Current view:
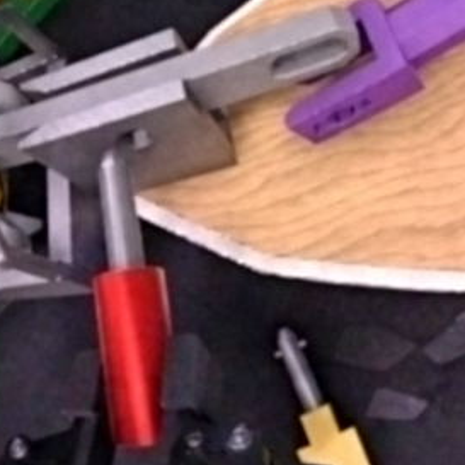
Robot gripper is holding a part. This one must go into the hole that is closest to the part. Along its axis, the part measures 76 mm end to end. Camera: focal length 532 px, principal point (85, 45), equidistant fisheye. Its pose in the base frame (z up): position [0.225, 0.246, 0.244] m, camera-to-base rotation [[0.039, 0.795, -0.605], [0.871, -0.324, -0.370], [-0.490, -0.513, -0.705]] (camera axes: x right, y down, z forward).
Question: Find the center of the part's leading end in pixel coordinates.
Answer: (112, 152)
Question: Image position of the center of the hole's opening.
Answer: (135, 139)
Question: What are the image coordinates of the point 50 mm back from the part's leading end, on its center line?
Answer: (136, 338)
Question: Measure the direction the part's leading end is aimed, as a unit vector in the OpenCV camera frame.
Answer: [-0.10, -0.83, 0.54]
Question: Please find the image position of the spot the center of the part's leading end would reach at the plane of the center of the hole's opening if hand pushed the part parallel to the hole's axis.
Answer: (111, 138)
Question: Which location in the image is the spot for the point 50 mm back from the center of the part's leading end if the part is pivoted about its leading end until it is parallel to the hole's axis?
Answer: (125, 338)
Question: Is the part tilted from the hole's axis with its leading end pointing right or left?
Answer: Left
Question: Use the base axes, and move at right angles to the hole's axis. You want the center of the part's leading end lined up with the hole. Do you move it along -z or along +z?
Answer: -z
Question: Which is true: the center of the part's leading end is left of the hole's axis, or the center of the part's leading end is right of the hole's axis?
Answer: Left
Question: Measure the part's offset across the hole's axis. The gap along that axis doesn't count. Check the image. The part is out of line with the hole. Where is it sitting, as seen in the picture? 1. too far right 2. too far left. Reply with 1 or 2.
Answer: 2
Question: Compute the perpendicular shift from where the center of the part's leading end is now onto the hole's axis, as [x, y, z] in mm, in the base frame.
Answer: [0.0, 5.2, -4.2]
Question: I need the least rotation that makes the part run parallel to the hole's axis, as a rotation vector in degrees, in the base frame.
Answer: [0, -5, -1]
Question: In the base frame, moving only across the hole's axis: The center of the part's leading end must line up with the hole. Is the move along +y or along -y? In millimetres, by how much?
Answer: +y, 5.2 mm
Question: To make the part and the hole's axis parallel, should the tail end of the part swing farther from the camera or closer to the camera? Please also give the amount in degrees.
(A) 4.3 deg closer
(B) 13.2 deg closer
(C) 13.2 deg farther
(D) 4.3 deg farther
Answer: A
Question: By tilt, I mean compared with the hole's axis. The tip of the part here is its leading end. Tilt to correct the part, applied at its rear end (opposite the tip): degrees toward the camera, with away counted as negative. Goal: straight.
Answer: 4.3°
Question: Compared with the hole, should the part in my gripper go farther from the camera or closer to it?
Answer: It should go farther from the camera.
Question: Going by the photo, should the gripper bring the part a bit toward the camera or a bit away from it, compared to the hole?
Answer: A bit away from the camera, 1.8 mm.
